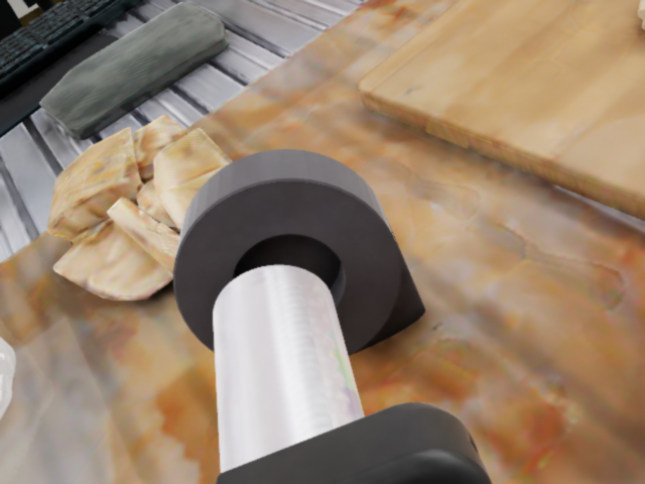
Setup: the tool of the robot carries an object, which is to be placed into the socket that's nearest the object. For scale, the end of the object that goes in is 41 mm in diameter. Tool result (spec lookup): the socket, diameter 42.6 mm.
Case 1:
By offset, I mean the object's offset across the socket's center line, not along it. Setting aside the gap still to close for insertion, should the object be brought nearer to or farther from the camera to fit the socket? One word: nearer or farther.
farther

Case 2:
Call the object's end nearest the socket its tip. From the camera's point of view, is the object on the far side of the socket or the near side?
The near side

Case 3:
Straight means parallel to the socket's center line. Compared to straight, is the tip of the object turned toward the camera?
Yes

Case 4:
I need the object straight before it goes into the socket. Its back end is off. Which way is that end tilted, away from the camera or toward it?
Away from the camera.

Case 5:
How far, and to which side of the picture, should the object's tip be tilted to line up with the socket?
4° to the right

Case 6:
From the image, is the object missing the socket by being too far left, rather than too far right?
Yes

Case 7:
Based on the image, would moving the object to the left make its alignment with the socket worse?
Yes

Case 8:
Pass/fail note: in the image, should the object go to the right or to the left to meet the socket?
To the right
